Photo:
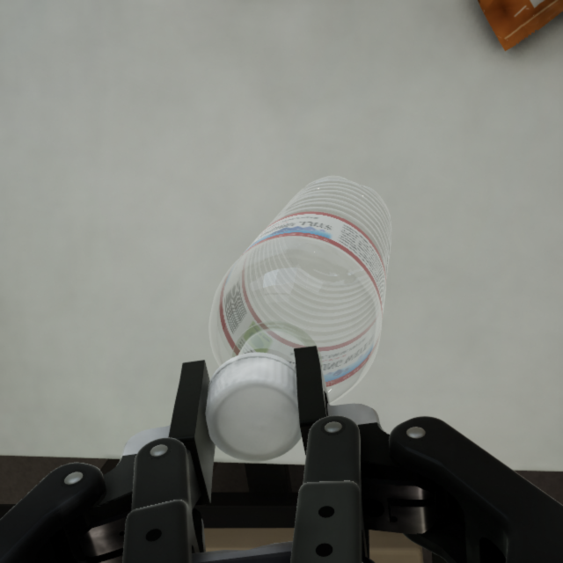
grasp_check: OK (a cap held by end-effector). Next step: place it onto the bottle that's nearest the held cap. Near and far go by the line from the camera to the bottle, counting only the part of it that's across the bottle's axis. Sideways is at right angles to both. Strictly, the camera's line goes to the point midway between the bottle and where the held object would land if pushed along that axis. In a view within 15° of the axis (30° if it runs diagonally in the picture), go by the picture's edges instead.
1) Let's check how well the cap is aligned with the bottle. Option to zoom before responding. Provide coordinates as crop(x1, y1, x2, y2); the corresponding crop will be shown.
crop(190, 260, 380, 450)
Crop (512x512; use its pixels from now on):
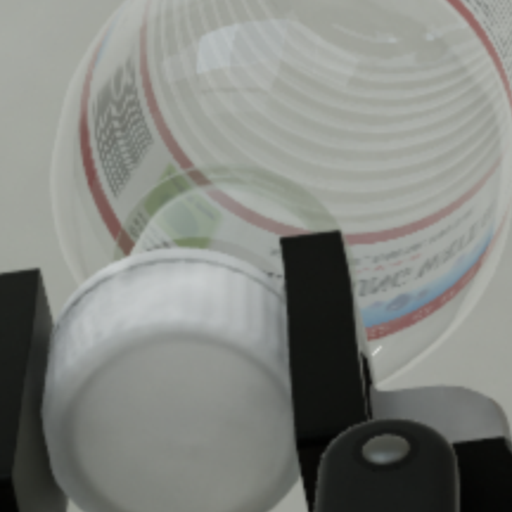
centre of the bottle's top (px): (232, 282)
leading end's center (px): (178, 359)
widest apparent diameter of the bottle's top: 249 px
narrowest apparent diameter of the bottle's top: 218 px
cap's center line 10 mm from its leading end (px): (177, 412)
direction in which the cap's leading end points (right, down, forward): [-0.02, -0.38, 0.92]
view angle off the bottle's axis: 29°
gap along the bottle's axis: 18.3 mm
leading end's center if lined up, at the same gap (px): (198, 357)
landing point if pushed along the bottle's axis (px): (214, 284)
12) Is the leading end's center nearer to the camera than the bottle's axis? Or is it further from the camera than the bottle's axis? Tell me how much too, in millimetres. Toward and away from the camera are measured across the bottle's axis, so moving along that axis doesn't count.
1.3 mm further
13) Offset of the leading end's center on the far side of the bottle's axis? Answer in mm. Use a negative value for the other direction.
+1.3
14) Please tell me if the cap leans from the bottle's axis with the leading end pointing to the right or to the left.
left
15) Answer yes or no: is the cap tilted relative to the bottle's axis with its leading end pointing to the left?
yes
